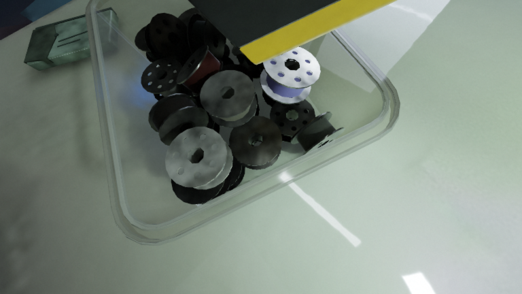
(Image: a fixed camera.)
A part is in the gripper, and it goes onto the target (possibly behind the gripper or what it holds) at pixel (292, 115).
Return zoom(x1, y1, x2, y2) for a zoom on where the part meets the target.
zoom(240, 50, 360, 170)
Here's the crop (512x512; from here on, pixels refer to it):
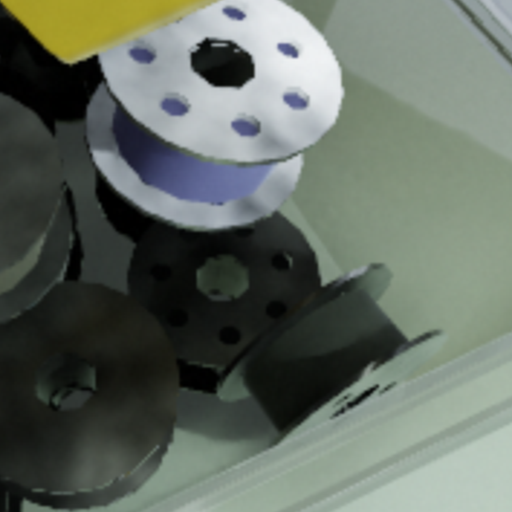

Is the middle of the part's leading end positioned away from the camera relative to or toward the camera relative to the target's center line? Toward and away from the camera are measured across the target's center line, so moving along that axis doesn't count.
away

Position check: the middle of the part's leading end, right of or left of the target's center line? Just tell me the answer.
left

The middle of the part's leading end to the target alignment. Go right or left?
right

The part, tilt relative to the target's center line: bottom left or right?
left

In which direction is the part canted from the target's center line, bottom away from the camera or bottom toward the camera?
toward

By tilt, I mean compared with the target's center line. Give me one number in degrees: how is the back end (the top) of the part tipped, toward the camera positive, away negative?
-6°

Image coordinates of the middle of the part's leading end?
(193, 141)

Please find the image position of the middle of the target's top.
(223, 277)

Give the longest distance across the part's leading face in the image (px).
219 px

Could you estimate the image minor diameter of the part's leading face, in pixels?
163 px

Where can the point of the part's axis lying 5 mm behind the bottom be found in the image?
(209, 99)

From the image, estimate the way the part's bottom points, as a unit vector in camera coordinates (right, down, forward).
[-0.14, 0.39, 0.91]

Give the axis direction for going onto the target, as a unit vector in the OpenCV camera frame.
[0.08, 0.32, 0.94]

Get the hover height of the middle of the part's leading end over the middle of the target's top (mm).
14 mm

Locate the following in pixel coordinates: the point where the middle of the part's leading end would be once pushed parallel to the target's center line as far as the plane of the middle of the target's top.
(186, 223)
